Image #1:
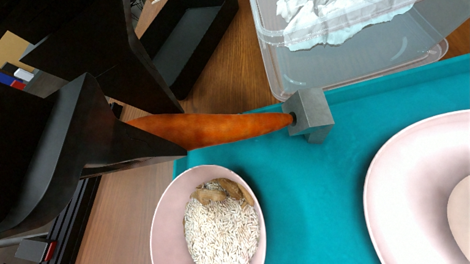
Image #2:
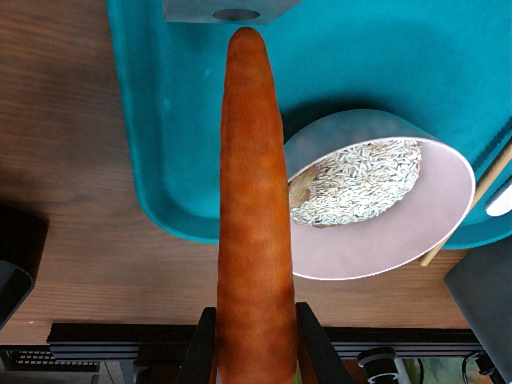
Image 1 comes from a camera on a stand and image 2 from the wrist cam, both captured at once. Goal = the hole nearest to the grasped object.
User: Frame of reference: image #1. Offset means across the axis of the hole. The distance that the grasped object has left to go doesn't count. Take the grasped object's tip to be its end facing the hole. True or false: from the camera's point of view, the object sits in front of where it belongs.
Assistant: True
